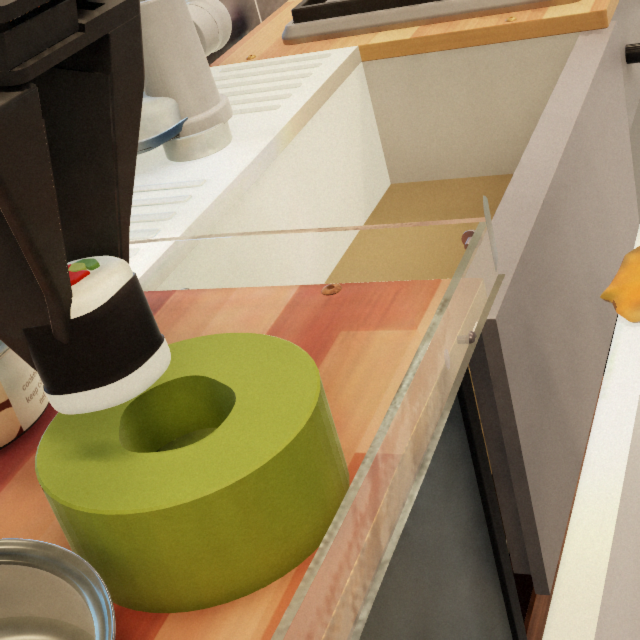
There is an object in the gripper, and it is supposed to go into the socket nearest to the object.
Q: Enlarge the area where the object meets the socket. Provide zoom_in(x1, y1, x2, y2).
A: zoom_in(0, 250, 330, 580)
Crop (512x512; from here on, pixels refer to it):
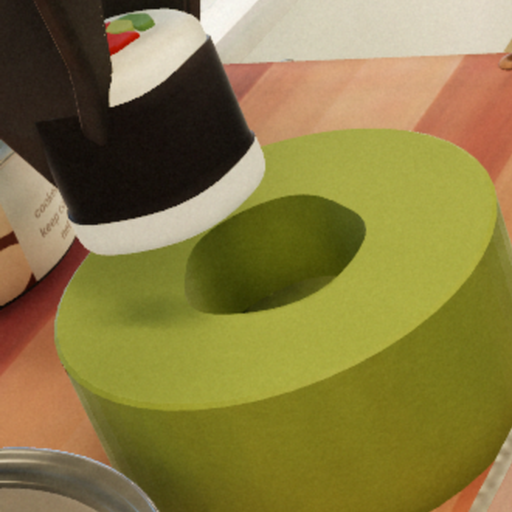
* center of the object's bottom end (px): [177, 203]
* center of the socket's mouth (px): [274, 251]
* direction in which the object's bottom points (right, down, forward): [0.30, 0.87, 0.40]
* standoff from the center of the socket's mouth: 20.0 mm
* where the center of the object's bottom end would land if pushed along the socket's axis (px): [216, 295]
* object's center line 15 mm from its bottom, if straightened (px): [146, 129]
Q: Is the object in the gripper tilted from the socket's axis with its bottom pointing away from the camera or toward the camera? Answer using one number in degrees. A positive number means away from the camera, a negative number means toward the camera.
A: -5
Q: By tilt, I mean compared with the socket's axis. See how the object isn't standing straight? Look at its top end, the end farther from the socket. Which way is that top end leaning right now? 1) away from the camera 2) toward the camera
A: 1
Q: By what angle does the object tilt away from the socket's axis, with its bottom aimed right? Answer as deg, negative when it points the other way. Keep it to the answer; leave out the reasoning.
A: +1
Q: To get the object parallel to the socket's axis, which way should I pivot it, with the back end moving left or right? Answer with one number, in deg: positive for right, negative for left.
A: +1
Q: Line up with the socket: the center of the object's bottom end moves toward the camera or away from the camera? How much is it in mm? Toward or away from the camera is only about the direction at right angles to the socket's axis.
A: 6.6 mm away
